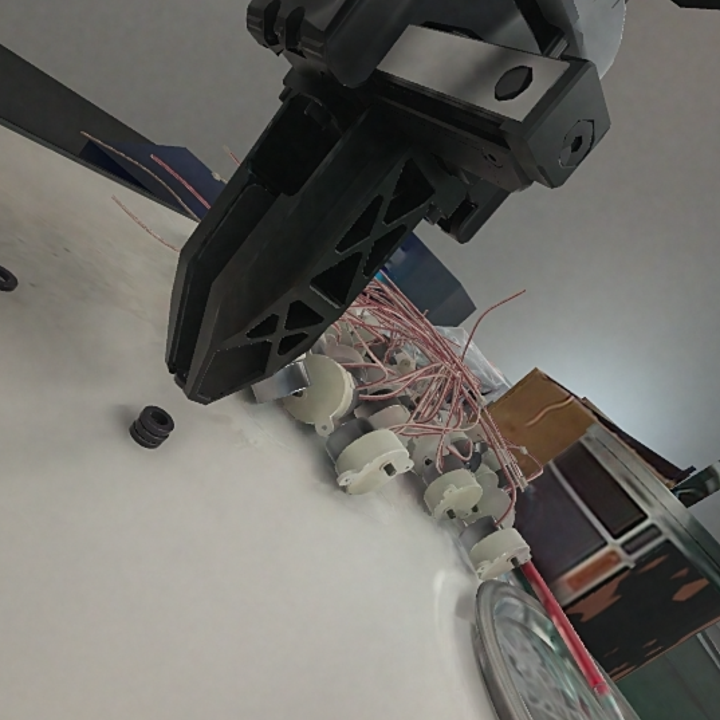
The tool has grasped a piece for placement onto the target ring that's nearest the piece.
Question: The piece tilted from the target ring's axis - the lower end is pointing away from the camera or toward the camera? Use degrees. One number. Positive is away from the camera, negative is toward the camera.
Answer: 2

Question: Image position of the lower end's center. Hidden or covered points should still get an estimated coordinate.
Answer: [190, 384]

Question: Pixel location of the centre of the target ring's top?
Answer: [159, 417]

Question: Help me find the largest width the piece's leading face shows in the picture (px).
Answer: 37

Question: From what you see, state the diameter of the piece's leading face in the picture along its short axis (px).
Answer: 17

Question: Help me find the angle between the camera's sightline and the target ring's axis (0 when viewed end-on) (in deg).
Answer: 58

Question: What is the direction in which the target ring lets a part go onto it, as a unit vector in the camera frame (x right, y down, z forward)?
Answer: [-0.71, 0.65, 0.26]

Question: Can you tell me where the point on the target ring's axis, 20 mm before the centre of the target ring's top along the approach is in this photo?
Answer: [205, 369]

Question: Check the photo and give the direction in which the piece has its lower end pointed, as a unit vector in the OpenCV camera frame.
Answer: [-0.53, 0.77, 0.35]

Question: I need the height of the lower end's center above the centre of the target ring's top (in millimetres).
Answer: 14.0

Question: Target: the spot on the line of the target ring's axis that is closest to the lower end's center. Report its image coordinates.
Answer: [191, 384]

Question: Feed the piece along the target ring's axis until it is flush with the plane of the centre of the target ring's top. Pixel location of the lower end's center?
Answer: [159, 418]
